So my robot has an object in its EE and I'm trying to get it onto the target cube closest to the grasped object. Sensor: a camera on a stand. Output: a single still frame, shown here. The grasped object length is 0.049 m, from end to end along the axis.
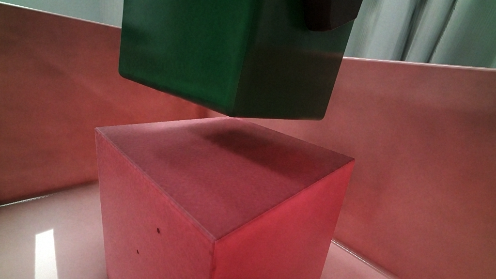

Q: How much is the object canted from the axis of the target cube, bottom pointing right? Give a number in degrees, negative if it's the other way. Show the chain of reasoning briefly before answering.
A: Bottom at [227, 101]
20 mm back along its center line: [240, 35]
If it were straight, that would be at [235, 34]
The difference has a component of 5.8 px right
At about 3.35 px/mm, that's 5.8 / 3.35 = 1.7 mm
Its rear end leans asin(1.7 / 20) = 5° that way, so its bottom points left
=> -5
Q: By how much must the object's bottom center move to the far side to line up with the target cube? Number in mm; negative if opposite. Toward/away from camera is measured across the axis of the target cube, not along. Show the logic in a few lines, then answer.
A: Bottom at [227, 101], target cube at [229, 142]
Gap along the axis ≈ 12.1 mm
Pushed straight on, it lands at [223, 136]
Its miss has a component of 5.2 px to the far side
Scale that way ≈ 0.94 px/mm
Offset = 5.2 / 0.94 = 5.5 mm
=> -5.5
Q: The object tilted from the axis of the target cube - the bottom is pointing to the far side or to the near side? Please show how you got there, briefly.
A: Bottom at [227, 101]
20 mm back along its center line: [240, 35]
If it were straight, that would be at [235, 34]
The difference has a component of 0.5 px to the far side
At about 0.46 px/mm, that's 0.5 / 0.46 = 1.1 mm
Its rear end leans asin(1.1 / 20) = 3° that way, so its bottom points to the near side
=> Near side
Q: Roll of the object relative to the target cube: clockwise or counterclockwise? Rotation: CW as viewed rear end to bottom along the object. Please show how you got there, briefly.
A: Across its bottom, its midline runs from [183, 87] to [292, 121]
Matched to the target cube, that would run from [186, 87] to [290, 121]
So it's rolled about 4° counterclockwise
=> Counterclockwise
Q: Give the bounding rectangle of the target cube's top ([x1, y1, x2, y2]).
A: [91, 115, 357, 241]
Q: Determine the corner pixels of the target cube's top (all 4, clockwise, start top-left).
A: [91, 125], [233, 115], [357, 158], [215, 241]
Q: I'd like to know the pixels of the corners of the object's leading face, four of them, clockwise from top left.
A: [115, 76], [226, 93], [324, 122], [230, 119]
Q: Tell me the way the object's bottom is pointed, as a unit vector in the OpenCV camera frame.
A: [-0.22, 0.95, 0.23]
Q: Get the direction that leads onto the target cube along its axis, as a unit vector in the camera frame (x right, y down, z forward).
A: [-0.14, 0.94, 0.30]
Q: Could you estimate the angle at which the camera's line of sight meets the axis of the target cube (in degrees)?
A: 71
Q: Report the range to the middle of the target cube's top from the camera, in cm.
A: 7.1 cm
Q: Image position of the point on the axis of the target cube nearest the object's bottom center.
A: [234, 104]
